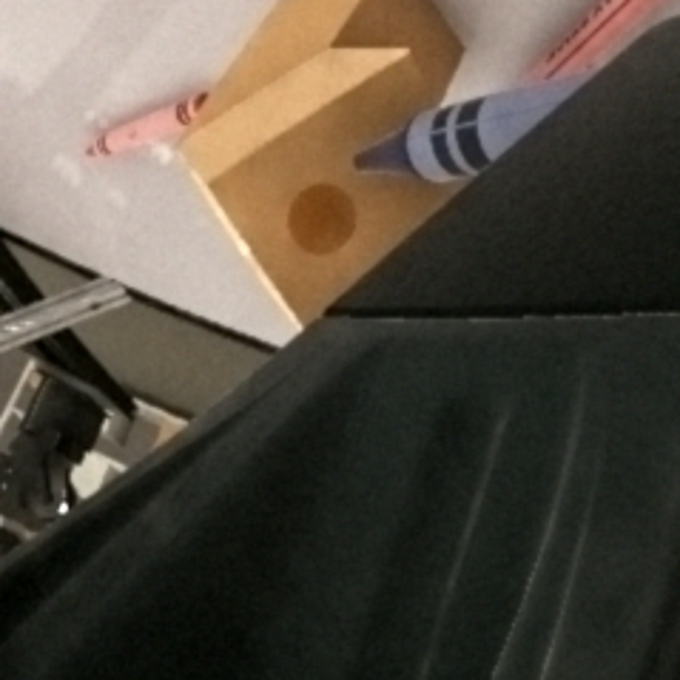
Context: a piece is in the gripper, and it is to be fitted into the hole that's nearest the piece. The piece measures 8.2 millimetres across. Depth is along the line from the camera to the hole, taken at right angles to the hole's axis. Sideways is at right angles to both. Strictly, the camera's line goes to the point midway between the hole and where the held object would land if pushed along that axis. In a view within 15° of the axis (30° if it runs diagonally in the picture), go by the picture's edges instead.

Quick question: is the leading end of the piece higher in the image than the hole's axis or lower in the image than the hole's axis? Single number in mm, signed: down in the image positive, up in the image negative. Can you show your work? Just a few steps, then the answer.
Leading end at (358, 162), hole at (322, 219)
Gap along the axis ≈ 7.2 mm
Pushed straight in, it lands at (341, 155)
Its miss has a component of 65.1 px up in the image
Scale that way ≈ 7.21 px/mm
Offset = 65.1 / 7.21 = 9.0 mm
Answer: -9.0
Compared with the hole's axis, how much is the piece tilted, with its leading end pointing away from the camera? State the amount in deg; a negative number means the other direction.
-8
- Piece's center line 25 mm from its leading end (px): (501, 131)
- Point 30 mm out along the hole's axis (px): (409, 280)
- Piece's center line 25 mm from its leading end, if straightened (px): (444, 198)
